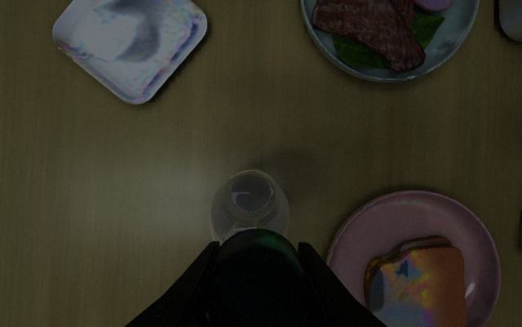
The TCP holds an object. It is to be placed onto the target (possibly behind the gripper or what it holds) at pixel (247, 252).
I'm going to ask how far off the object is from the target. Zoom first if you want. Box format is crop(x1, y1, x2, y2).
crop(140, 137, 330, 327)
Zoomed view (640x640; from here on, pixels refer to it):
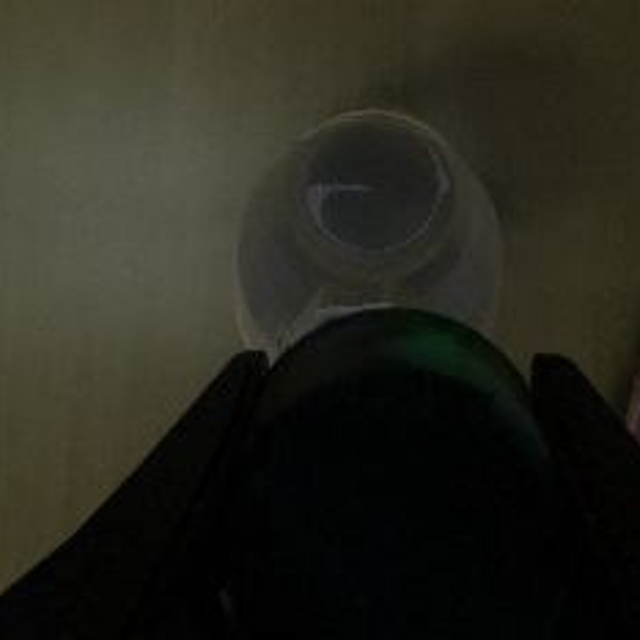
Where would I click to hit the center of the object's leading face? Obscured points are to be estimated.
[393, 462]
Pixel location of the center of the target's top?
[360, 389]
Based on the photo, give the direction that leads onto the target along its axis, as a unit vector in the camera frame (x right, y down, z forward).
[-0.03, -0.02, 1.00]
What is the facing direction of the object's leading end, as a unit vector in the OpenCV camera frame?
[-0.02, -0.01, 1.00]
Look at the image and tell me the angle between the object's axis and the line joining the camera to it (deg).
23°
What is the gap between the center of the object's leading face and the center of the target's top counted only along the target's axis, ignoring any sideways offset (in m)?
0.032 m
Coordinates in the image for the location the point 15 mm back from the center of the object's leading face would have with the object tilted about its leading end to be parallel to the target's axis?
[395, 538]
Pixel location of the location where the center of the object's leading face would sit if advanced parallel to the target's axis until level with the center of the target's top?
[389, 362]
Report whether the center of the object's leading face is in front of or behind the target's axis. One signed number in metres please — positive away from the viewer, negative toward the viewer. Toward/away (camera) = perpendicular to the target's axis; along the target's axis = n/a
-0.004
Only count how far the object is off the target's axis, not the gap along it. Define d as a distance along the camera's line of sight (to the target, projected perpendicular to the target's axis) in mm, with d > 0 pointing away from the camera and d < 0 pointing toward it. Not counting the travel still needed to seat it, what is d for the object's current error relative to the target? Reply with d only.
-4
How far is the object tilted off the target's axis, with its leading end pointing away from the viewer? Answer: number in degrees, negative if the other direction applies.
+1
